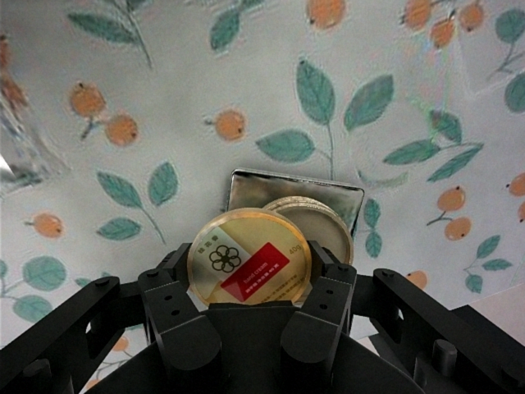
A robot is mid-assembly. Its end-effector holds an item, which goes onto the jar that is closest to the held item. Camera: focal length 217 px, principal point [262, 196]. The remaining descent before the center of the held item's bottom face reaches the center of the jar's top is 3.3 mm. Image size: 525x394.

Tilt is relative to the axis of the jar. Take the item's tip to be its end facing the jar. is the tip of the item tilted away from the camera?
no
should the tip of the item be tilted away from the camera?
yes
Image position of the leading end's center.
[250, 263]
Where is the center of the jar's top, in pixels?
[299, 258]
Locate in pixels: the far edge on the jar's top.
[308, 304]
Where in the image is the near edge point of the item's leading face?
[236, 208]
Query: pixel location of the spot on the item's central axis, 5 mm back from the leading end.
[250, 268]
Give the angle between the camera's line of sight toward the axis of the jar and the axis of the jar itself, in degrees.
32°
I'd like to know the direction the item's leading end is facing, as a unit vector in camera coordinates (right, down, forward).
[-0.06, -0.29, 0.95]
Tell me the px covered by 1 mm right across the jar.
1.5
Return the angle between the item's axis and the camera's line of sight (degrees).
34°
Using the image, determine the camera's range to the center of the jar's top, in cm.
14.8 cm
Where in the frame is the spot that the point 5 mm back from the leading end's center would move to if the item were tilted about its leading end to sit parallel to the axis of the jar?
[250, 268]
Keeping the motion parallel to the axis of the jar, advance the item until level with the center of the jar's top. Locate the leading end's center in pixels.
[250, 260]
